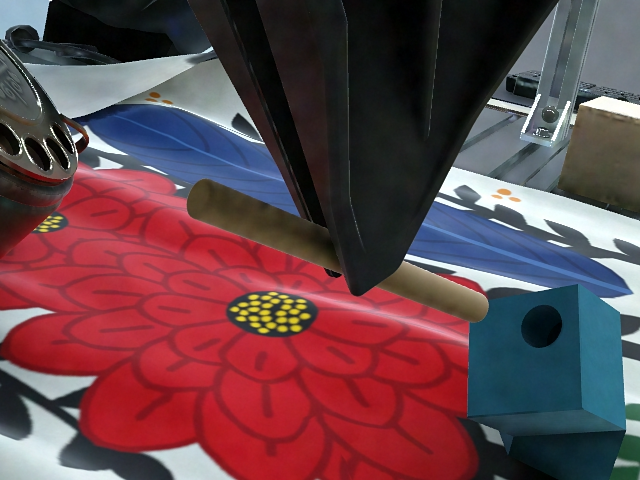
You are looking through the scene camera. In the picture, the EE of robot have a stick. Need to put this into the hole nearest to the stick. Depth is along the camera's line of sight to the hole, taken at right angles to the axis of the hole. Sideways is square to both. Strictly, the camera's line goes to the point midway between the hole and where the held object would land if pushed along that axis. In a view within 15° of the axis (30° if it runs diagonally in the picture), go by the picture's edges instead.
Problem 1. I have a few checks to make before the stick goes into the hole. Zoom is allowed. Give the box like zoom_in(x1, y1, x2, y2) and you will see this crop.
zoom_in(380, 210, 610, 440)
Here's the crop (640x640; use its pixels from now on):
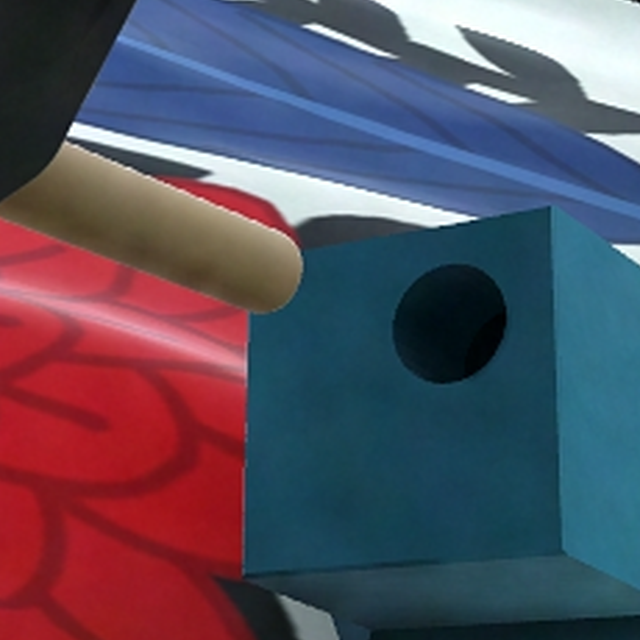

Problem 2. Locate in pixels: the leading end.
(269, 273)

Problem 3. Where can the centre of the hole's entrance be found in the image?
(448, 323)

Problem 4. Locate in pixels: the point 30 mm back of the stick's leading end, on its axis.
(62, 191)

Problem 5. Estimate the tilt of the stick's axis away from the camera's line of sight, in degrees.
36.6°

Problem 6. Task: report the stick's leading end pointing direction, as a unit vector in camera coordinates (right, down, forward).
[0.69, 0.28, 0.66]

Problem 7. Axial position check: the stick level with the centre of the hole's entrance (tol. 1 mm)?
No

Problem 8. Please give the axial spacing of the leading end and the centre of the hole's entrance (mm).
29 mm

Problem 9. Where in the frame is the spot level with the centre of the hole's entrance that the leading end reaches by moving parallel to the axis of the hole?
(425, 361)

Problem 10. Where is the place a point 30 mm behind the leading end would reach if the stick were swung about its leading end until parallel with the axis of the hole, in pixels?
(72, 163)

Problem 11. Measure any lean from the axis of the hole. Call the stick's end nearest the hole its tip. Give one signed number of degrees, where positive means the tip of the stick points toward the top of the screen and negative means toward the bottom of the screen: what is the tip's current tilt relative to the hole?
4.6

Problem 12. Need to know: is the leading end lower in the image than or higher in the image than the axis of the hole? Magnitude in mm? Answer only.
Lower, 4 mm

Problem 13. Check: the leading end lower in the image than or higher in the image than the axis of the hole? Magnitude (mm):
Lower, 4 mm

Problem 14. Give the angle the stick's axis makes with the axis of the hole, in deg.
4.7°
